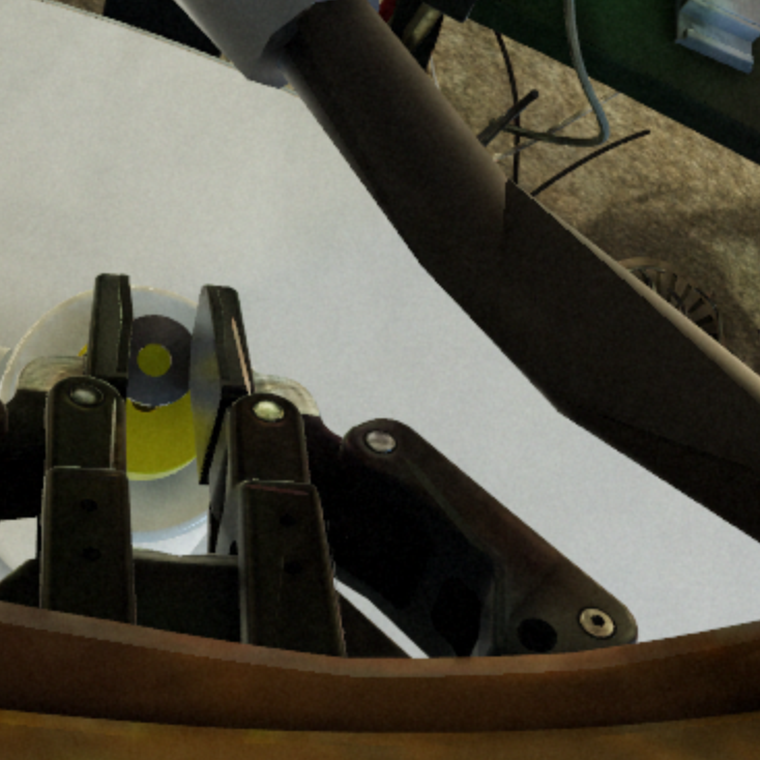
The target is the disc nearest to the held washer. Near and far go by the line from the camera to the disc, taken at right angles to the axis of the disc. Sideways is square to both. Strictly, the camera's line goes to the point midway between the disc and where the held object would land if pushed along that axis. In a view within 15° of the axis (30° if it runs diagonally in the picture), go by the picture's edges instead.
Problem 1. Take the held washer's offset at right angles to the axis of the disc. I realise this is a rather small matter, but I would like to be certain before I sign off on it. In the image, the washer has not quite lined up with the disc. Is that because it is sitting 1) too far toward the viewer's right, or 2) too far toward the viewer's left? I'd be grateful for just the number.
2
